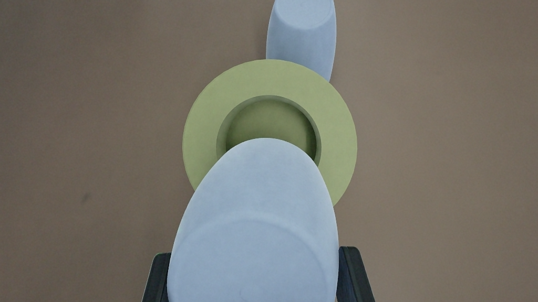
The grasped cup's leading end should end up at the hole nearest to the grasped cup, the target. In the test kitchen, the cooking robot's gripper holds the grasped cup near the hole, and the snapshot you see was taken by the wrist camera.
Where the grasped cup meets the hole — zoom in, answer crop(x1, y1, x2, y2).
crop(120, 12, 410, 302)
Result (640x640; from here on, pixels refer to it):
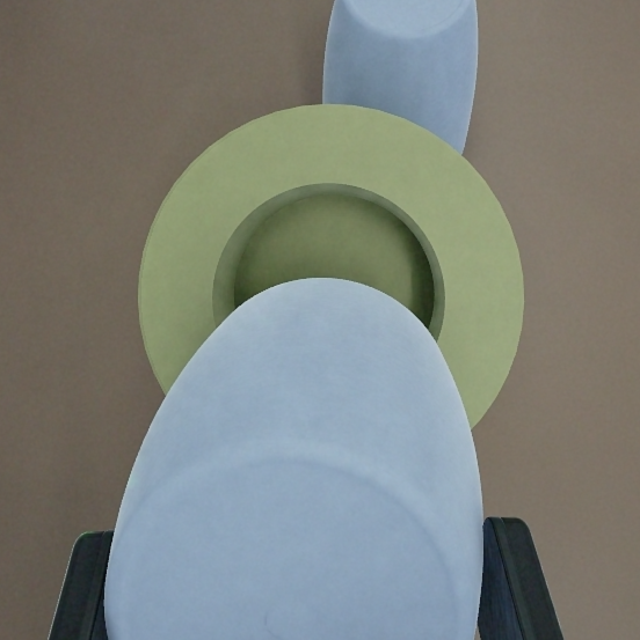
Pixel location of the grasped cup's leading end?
(322, 406)
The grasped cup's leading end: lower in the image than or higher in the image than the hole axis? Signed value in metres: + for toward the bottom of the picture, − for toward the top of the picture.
0.030
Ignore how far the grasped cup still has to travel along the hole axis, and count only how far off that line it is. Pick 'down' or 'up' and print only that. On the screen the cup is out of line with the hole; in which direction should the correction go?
up
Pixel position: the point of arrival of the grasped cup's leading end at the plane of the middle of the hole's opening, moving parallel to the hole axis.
(327, 389)
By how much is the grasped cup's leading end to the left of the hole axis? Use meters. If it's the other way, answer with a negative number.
0.000
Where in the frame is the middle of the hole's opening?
(327, 300)
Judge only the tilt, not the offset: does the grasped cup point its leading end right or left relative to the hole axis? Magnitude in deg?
left, 1°
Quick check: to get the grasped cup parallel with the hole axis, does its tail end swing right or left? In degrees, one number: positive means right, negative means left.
-1
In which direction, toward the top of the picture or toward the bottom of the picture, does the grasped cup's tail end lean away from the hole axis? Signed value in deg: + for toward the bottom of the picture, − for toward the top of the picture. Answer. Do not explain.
4
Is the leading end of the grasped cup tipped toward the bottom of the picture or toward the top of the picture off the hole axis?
up
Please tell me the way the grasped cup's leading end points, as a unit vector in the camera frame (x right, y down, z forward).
[0.04, -0.14, 0.99]
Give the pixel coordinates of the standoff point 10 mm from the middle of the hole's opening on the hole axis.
(325, 302)
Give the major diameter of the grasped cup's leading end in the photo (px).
259 px
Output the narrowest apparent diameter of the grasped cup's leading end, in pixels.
249 px
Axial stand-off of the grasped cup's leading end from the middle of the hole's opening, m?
Unclear from nearly end-on: probably 0.020 to 0.043 m. A look from the side would help.
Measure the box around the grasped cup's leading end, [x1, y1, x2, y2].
[193, 277, 452, 528]
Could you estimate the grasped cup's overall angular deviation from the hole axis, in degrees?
4°
